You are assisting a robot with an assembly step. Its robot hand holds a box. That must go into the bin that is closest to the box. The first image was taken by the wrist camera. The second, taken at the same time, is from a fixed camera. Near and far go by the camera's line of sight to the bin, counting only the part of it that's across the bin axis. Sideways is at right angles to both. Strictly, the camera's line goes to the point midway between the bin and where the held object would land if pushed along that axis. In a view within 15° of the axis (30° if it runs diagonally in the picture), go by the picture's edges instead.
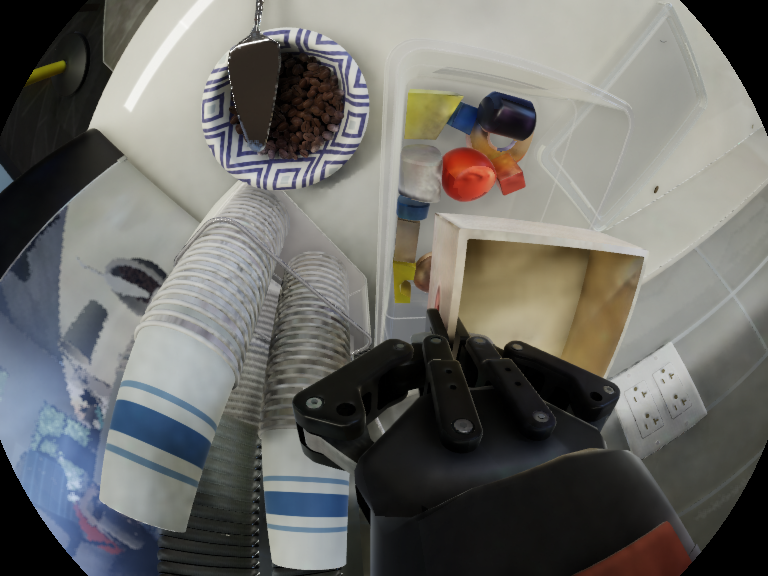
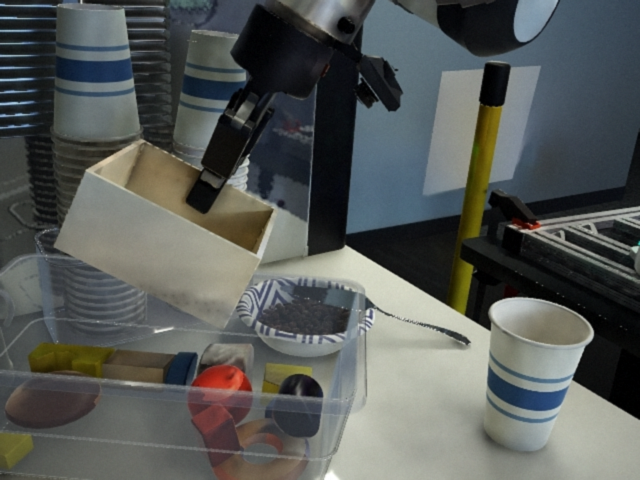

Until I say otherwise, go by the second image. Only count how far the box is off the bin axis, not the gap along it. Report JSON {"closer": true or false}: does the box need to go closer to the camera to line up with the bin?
{"closer": true}

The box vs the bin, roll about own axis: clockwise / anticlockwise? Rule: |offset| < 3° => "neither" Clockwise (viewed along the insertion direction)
neither

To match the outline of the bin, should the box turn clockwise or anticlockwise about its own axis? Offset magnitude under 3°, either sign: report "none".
none

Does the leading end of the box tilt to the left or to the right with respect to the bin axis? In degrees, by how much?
Left, 24.3°

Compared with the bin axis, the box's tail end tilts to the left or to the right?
Right
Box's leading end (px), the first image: (511, 306)
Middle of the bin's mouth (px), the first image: (493, 263)
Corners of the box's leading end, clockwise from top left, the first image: (434, 212), (594, 230), (556, 369), (419, 378)
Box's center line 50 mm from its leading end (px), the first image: (542, 341)
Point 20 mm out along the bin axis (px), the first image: (501, 279)
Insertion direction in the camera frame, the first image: [-0.08, -0.71, 0.70]
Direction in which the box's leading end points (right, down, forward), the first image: [-0.01, -0.37, 0.93]
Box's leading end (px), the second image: (163, 258)
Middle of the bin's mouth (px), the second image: (163, 315)
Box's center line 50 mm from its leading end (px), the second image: (189, 204)
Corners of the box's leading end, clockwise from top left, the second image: (52, 246), (114, 199), (248, 267), (223, 330)
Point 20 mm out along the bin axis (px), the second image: (162, 293)
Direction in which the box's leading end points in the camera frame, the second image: [-0.47, 0.84, 0.28]
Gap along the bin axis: 50 mm
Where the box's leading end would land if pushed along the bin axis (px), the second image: (164, 314)
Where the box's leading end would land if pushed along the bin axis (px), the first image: (490, 263)

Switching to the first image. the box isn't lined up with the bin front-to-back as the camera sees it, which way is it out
forward, toward the camera

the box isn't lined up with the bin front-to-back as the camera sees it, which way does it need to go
back, away from the camera

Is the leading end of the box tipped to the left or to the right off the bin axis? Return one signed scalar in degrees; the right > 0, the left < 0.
-10.5

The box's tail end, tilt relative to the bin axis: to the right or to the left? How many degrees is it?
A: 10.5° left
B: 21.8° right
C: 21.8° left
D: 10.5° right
D
